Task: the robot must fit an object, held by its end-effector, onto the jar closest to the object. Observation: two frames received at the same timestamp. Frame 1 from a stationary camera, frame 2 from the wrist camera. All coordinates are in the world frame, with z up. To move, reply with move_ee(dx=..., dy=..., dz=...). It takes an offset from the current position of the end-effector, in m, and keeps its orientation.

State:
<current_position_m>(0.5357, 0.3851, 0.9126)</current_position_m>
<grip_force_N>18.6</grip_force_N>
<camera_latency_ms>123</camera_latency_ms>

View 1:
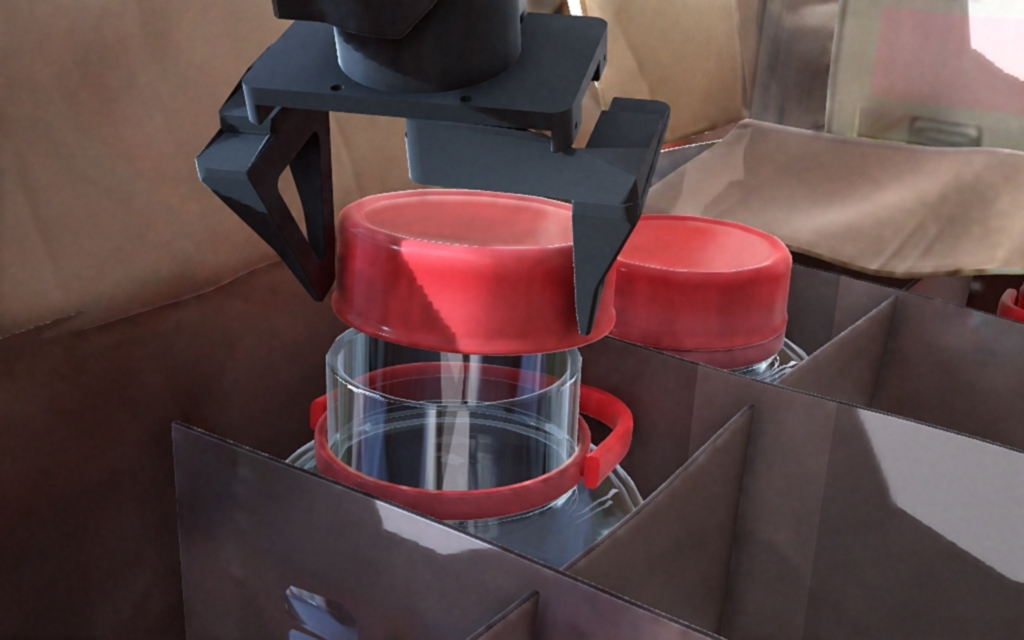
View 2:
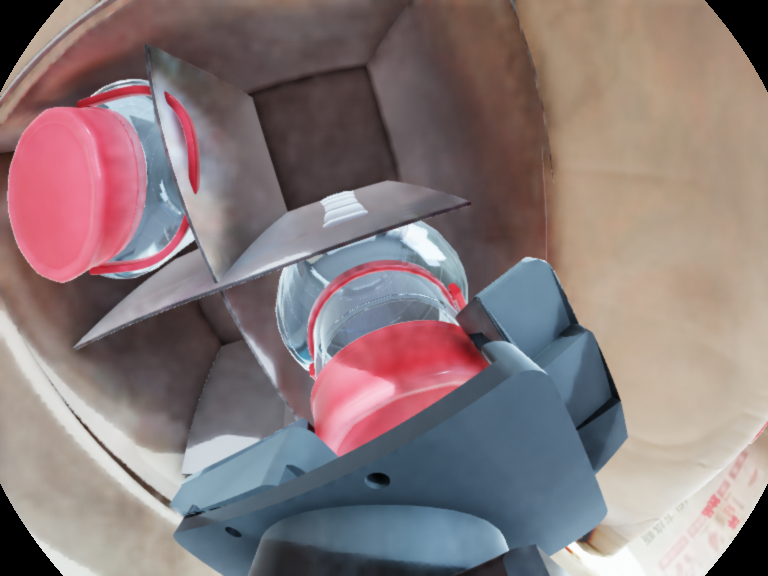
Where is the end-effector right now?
(0.5357, 0.3851, 0.9126)

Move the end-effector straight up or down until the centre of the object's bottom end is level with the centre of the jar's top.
move_ee(dx=0.0000, dy=0.0000, dz=-0.0153)
